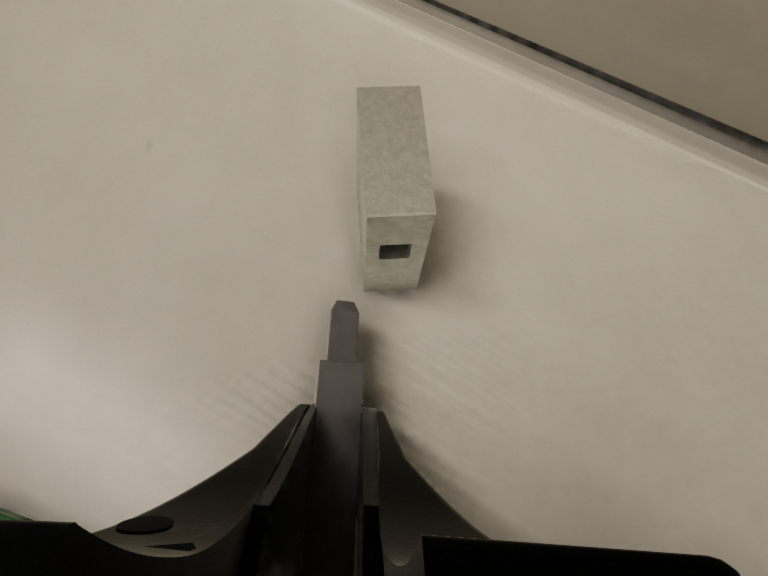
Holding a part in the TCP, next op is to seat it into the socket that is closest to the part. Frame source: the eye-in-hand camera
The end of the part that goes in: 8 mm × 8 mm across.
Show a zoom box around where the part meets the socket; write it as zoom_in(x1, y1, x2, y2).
zoom_in(220, 170, 460, 410)
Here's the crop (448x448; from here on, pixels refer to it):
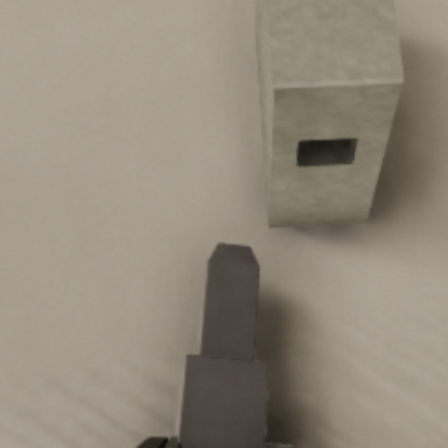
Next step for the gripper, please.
Swing the part's tail end 6° to the right and 6° further from the camera, pivoting on its leading end. Twist it 8° anticlockwise, as seen from its tail end. Shift the part 15.5 mm to the right and 11.4 mm nearer to the camera. Then push it straight in.
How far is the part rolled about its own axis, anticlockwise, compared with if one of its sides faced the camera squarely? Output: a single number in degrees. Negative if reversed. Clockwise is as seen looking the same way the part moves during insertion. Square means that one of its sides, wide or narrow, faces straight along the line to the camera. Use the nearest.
-5
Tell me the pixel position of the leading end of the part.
[232, 250]
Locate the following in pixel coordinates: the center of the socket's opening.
[326, 152]
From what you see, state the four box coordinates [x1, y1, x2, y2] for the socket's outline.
[296, 138, 358, 167]
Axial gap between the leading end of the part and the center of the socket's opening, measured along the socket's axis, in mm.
10.3 mm
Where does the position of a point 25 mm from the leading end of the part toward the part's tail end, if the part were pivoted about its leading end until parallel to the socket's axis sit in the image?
[240, 408]
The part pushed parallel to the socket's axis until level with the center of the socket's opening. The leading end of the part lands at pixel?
[229, 190]
